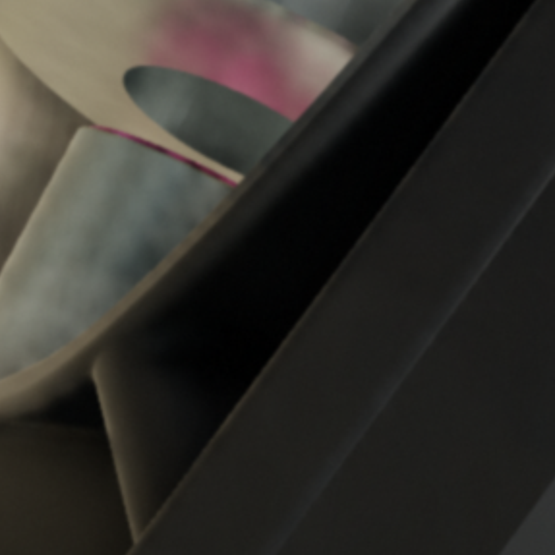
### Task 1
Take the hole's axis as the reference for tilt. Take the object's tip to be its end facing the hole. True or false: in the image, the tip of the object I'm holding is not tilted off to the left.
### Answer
False
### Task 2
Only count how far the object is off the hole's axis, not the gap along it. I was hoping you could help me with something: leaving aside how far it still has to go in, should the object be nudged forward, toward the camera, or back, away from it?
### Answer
forward
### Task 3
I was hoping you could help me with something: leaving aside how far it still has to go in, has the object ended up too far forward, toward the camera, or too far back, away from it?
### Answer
back
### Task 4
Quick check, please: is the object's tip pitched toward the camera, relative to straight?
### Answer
Yes
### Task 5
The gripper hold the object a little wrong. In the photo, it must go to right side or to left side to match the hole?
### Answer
Right side
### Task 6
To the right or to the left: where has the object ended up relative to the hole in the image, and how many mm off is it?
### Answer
To the left, 3 mm
